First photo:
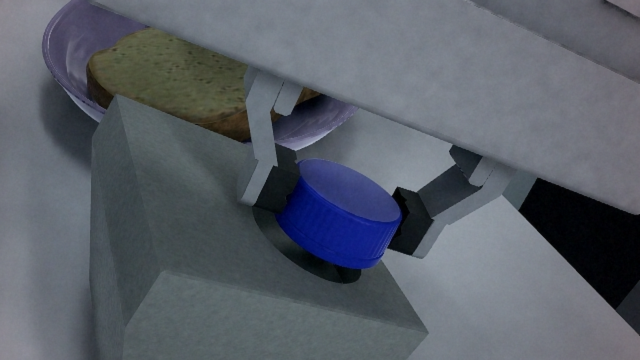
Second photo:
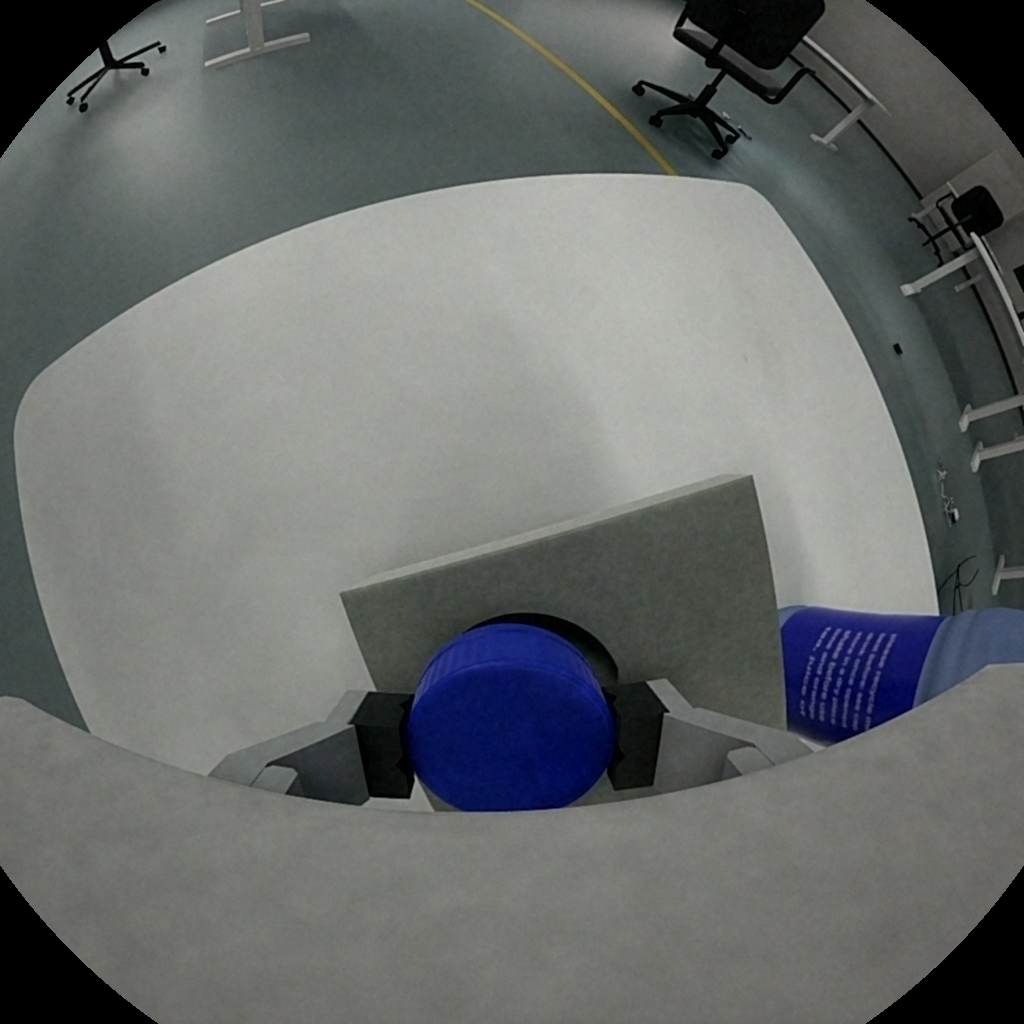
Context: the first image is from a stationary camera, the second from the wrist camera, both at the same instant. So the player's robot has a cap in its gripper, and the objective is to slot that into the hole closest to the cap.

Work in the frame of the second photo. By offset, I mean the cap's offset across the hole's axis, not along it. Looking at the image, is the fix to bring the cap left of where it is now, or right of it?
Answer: The fix is to bring it right.
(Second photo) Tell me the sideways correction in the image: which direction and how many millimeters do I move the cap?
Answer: Right, 4.1 mm
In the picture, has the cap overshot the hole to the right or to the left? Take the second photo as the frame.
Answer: It has overshot to the left.
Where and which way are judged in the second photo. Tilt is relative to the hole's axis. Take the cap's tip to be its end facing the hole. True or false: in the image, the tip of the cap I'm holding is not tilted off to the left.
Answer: False
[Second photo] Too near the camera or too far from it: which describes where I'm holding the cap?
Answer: Too near the camera.
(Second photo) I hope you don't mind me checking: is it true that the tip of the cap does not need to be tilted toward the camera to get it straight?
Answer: No
